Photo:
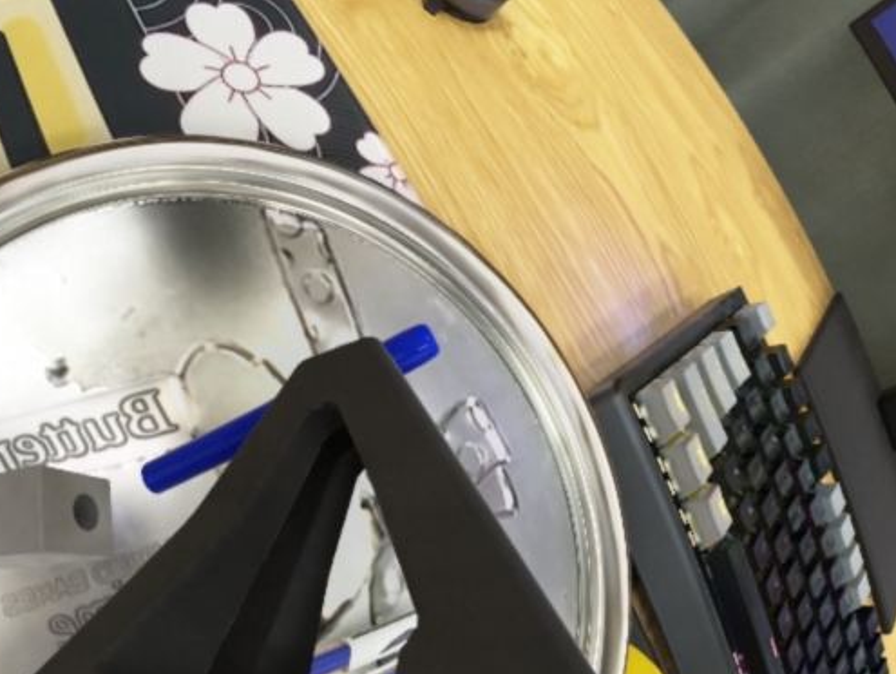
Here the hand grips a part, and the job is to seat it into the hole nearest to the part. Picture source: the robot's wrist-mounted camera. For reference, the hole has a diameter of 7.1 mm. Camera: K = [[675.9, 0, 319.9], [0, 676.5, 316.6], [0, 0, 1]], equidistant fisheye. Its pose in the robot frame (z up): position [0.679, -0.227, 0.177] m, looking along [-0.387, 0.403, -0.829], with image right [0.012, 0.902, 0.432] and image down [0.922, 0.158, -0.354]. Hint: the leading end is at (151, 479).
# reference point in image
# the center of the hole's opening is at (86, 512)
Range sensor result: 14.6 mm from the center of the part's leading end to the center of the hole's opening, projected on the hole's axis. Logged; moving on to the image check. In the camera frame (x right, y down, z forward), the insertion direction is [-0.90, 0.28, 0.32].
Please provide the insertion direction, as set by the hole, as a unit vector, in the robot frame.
[0.12, -0.64, -0.76]

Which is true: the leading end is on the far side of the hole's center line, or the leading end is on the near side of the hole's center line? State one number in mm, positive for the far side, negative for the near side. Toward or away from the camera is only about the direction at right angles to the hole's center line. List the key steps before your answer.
Leading end at (151, 479), hole at (86, 512)
Gap along the axis ≈ 14.6 mm
Pushed straight in, it lands at (92, 491)
Its miss has a component of 10.5 px to the far side
Scale that way ≈ 3.44 px/mm
Offset = 10.5 / 3.44 = 3.1 mm
=> 3.1

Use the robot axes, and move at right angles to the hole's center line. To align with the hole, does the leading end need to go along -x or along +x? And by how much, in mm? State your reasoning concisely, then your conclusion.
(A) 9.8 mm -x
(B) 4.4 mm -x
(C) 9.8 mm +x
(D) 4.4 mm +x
Move toward the bottom of the picture ≈ 3.8 mm, along [0.96, 0.27, -0.08]
Move to the far side ≈ -3.0 mm, along [-0.26, 0.72, -0.65]
x: 3.8 × 0.96 + -3.0 × -0.26 = 4.4 mm
=> D

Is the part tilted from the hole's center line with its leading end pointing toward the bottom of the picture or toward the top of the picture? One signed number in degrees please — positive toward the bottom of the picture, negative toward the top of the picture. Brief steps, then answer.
Leading end at (151, 479)
50 mm back along its center line: (400, 354)
If it were straight, that would be at (418, 417)
The difference has a component of 67.6 px toward the top of the picture
At about 6.44 px/mm, that's 67.6 / 6.44 = 10.5 mm
Its rear end leans asin(10.5 / 50) = 12° that way, so its leading end points toward the bottom of the picture
=> 12

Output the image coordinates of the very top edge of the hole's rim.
(82, 493)

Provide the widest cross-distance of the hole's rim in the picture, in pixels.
38

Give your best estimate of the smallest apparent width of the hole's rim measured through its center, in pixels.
25

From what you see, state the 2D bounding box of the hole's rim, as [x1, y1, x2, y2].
[72, 493, 98, 531]

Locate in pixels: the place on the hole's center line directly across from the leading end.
(145, 501)
